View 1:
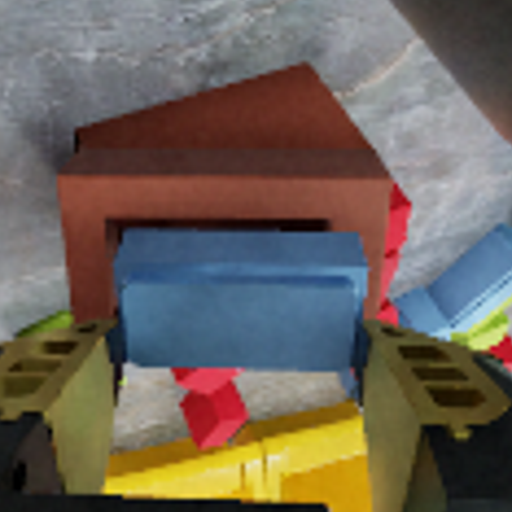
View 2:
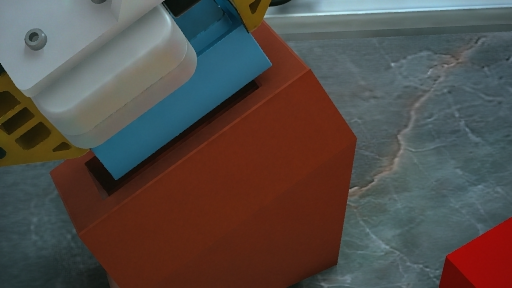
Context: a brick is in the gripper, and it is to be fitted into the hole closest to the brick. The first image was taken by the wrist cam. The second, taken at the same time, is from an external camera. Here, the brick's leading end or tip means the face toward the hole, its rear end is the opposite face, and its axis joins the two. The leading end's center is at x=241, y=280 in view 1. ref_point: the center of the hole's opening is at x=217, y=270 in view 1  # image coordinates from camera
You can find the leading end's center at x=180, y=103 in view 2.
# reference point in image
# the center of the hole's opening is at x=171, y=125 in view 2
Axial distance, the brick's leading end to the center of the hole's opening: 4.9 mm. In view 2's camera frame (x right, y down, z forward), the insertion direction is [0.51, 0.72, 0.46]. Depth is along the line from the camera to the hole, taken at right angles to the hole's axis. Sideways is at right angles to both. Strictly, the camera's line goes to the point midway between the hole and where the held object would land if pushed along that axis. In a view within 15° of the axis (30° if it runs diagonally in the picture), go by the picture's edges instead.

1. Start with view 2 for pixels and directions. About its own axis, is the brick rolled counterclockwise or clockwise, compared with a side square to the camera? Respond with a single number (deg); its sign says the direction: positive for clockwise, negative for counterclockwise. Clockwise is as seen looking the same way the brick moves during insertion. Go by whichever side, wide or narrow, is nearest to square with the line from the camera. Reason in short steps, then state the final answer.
Across its leading end, its midline runs from x=103, y=159 to x=256, y=47
Square to the camera, that would run from x=104, y=160 to x=256, y=46
So it's rolled about 0°
=> 0
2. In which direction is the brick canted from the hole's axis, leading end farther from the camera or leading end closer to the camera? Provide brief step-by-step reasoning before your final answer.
If it were straight, the brick would be seen about 65° from end-on
It's seen about 60° from end-on
Its rear end leans 65 - 60 = 5° closer to the camera, so its leading end points farther from the camera
=> farther
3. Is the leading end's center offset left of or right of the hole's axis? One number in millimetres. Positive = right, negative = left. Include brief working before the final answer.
Leading end at x=180, y=103, hole at x=171, y=125
Gap along the axis ≈ 4.9 mm
Pushed straight in, it lands at x=188, y=114
Its miss has a component of 20.3 px right
Scale that way ≈ 2.97 px/mm
Offset = 20.3 / 2.97 = 6.8 mm
=> +6.8
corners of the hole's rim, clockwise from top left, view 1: x=103, y=216, x=333, y=219, x=326, y=321, x=111, y=317
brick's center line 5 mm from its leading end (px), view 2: x=172, y=93
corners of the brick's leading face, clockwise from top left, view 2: x=92, y=139, x=241, y=29, x=272, y=65, x=116, y=180
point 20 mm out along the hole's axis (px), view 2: x=138, y=81
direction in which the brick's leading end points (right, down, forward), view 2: [0.49, 0.68, 0.54]
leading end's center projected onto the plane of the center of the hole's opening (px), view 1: x=241, y=272
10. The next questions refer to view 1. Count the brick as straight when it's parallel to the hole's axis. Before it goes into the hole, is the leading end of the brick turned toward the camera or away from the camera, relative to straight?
toward
